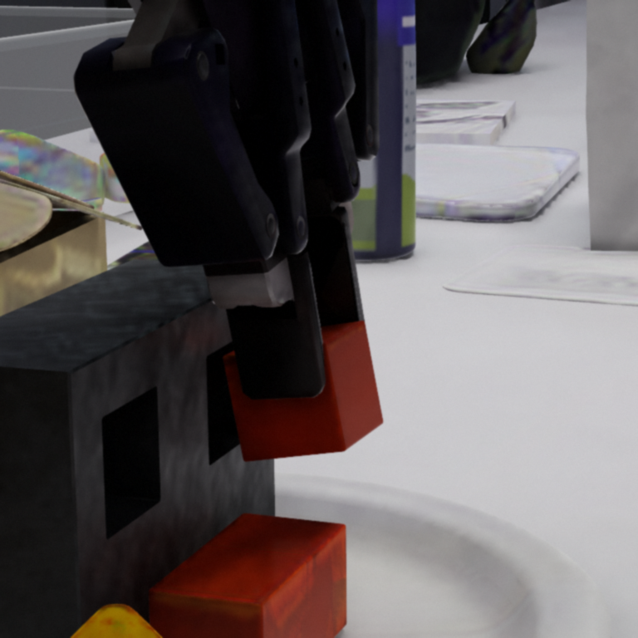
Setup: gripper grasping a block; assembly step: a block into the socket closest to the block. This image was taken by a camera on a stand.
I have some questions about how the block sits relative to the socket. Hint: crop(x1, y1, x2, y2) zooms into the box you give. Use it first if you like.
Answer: crop(180, 230, 430, 480)
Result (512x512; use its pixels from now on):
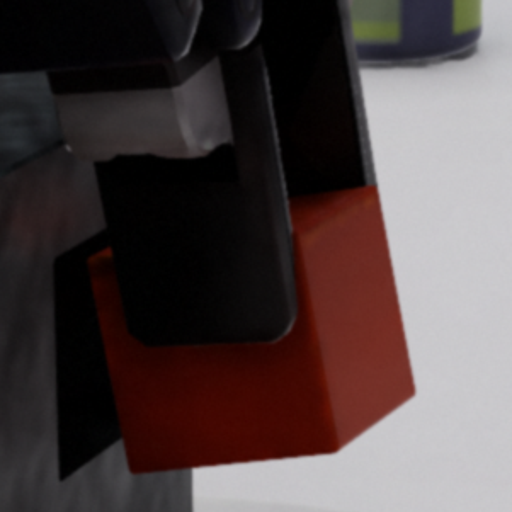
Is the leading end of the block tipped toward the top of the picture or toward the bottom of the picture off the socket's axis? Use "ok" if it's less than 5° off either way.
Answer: Down
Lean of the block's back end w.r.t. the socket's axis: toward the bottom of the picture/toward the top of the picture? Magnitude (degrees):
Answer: Up, 10°
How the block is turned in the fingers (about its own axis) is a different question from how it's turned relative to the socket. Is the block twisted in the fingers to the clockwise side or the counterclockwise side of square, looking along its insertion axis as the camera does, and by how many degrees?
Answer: the clockwise side, 9 degrees
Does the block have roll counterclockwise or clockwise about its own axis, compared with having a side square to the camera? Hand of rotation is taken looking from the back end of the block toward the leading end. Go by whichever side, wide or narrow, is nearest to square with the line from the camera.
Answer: Counterclockwise
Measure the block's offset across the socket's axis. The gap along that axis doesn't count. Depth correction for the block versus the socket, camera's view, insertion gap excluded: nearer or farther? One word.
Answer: farther
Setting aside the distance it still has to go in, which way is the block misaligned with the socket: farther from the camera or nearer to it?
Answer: Nearer
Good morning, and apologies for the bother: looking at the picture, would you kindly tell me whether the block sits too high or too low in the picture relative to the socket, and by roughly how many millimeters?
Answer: Too high, by 0.8 mm
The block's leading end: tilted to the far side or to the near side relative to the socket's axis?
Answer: Far side
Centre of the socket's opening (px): (101, 342)
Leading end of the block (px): (152, 340)
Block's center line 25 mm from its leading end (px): (333, 319)
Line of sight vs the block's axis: 65°
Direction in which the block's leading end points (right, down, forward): [-0.91, 0.12, 0.40]
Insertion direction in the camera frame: [-0.94, -0.06, 0.33]
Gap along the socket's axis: 7.8 mm
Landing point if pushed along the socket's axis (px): (95, 335)
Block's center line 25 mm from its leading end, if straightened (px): (339, 355)
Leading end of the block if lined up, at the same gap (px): (158, 346)
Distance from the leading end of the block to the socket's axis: 2.4 mm
